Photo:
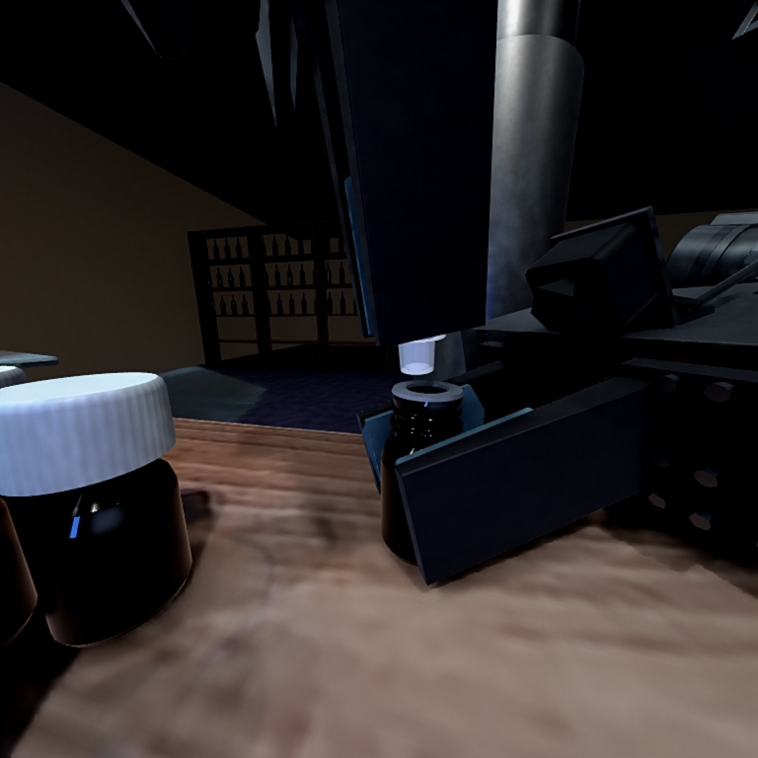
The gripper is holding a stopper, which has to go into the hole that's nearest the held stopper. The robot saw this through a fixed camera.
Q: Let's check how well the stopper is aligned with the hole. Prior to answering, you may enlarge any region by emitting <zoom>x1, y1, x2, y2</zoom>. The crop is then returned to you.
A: <zoom>370, 310, 470, 410</zoom>
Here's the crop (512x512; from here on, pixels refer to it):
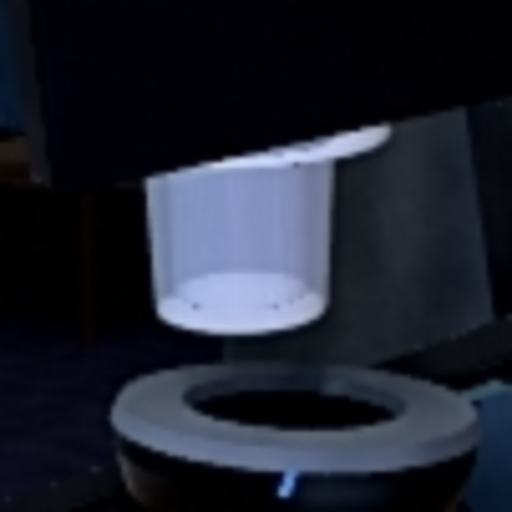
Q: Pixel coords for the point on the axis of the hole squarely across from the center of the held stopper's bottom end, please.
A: (295, 342)
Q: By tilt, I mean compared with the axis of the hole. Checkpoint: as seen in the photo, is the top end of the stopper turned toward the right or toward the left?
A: left
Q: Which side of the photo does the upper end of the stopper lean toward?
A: The left.
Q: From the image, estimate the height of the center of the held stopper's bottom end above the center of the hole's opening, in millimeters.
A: 3.1 mm
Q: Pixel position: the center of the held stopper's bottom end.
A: (240, 307)
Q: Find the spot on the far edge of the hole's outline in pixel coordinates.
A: (292, 377)
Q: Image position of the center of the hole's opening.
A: (293, 401)
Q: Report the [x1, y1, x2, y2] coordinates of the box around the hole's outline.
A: [189, 377, 401, 428]
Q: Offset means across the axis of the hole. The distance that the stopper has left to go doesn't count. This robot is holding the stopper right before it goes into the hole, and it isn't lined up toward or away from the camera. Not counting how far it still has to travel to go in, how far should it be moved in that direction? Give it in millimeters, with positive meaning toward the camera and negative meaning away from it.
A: +9.6 mm
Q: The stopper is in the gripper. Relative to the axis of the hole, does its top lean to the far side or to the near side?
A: Near side
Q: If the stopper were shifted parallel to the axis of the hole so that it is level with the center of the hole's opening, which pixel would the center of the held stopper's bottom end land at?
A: (239, 359)
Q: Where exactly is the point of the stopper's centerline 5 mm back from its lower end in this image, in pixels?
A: (239, 225)
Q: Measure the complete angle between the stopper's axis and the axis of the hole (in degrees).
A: 8 degrees
